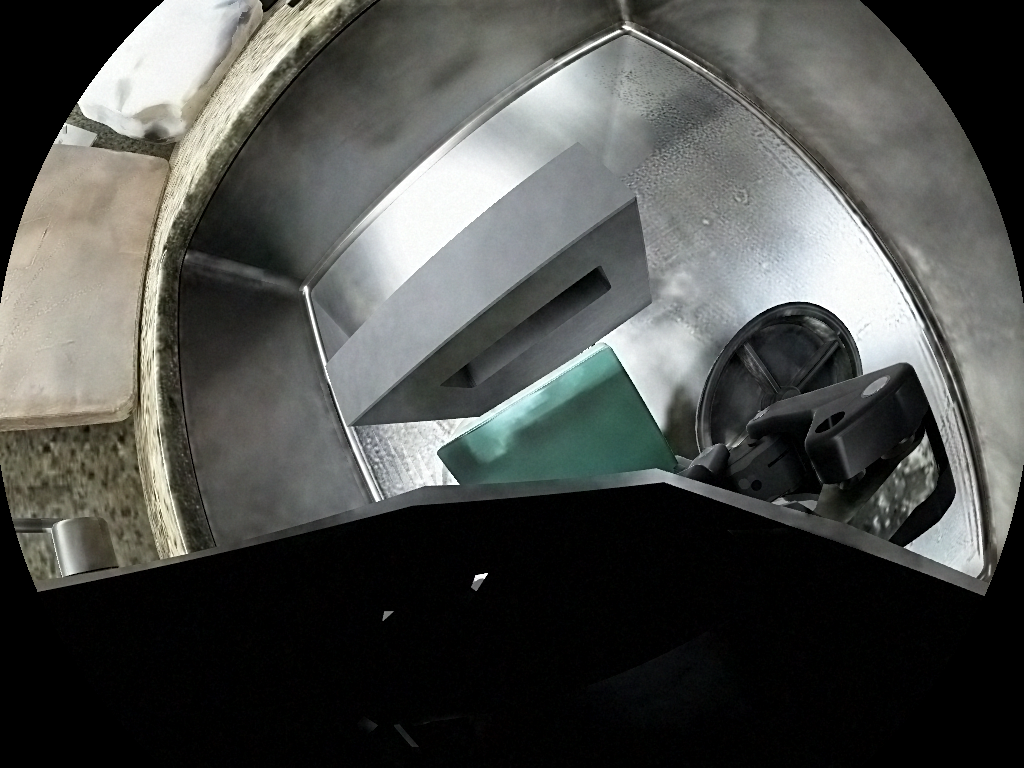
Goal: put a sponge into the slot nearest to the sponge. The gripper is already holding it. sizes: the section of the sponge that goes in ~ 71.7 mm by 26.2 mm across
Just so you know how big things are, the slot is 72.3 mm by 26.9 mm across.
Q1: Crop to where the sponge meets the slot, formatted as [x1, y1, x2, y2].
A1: [350, 190, 700, 540]
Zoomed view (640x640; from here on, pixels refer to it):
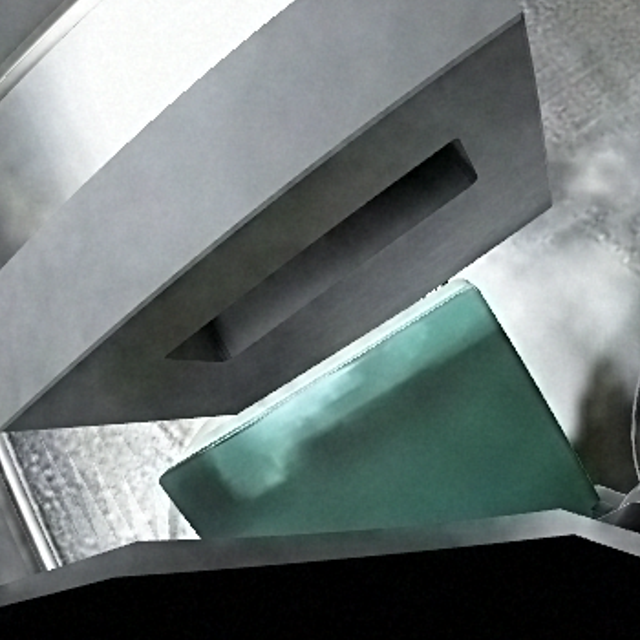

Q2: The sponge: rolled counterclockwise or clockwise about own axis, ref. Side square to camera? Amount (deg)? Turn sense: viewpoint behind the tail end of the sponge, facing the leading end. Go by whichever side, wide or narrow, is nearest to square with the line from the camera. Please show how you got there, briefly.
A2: Across its leading end, its midline runs from [175, 458] to [466, 274]
Square to the camera, that would run from [164, 471] to [457, 273]
So it's rolled about 15° counterclockwise
Answer: counterclockwise, 15°

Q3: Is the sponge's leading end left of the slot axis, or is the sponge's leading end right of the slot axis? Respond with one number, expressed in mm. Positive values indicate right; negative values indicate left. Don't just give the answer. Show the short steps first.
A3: Leading end at [311, 372], slot at [325, 264]
Gap along the axis ≈ 17.9 mm
Pushed straight in, it lands at [268, 298]
Its miss has a component of 66.6 px left
Scale that way ≈ 4.9 px/mm
Offset = 66.6 / 4.9 = 13.6 mm
Answer: -13.6

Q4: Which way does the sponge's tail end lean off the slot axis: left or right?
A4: right

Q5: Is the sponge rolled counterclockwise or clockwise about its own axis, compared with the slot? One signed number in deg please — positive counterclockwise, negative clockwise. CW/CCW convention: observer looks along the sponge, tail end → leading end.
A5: -4

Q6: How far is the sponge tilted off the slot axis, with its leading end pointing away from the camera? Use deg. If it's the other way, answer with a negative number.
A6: -20
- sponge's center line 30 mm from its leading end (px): [392, 492]
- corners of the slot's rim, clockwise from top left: [161, 358], [458, 136], [479, 179], [226, 362]
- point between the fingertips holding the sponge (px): [475, 608]
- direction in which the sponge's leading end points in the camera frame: [-0.56, -0.82, -0.08]
